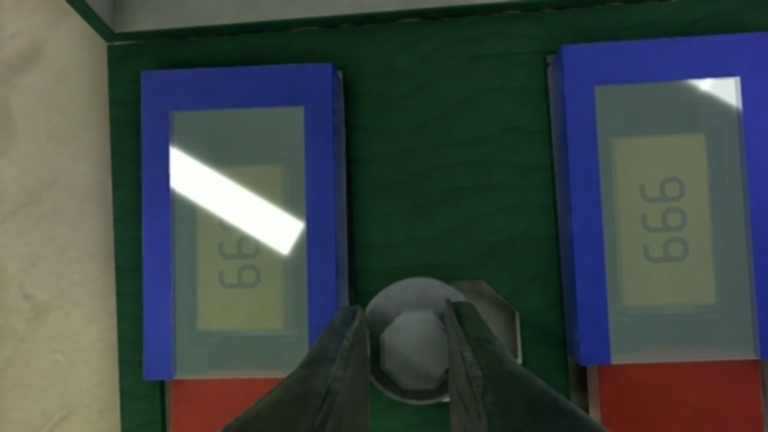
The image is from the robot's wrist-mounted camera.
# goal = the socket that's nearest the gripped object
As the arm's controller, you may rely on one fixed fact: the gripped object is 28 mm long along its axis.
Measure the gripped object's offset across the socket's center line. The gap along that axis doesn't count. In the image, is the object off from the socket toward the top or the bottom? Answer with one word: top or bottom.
top
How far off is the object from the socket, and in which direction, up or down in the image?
3.1 mm up
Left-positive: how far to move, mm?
-9.4 mm
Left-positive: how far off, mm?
9.4 mm
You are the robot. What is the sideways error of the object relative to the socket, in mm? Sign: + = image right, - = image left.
-9.4 mm
